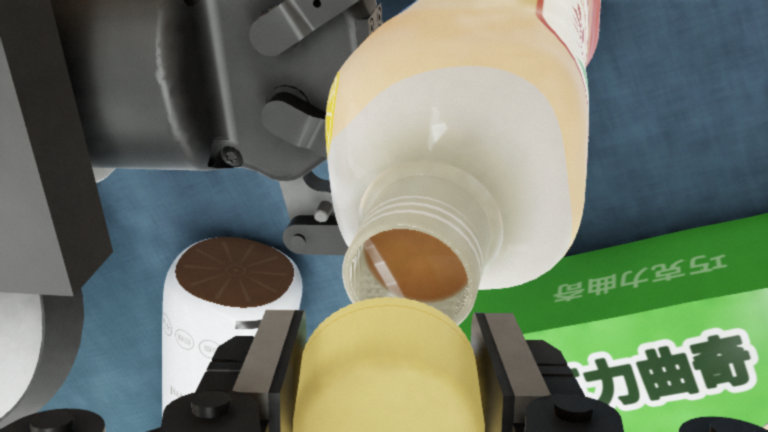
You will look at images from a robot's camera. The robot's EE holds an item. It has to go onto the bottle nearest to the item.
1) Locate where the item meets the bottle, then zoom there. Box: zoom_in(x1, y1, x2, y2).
zoom_in(200, 52, 580, 432)
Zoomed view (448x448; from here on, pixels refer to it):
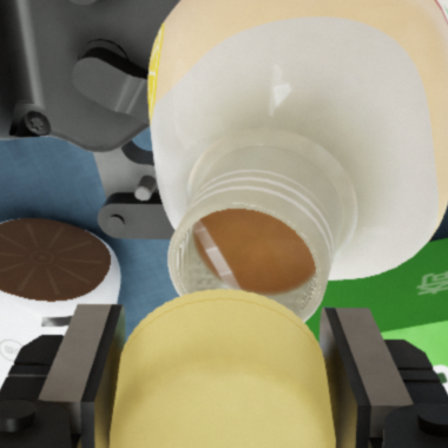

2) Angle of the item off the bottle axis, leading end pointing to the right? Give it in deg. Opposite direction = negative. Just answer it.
-11.3

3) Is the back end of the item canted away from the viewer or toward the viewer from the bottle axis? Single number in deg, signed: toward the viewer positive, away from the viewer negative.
8.2

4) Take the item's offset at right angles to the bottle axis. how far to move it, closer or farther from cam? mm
closer, 7 mm

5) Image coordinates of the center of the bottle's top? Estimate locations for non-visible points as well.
[245, 271]

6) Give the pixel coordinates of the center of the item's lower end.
[221, 377]

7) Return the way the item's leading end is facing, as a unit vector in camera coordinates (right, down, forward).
[0.00, -0.42, 0.91]

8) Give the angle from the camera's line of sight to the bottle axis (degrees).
35.7 deg

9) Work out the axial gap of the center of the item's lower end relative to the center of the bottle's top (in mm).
17 mm

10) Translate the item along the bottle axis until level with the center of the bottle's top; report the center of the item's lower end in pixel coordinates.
[245, 309]
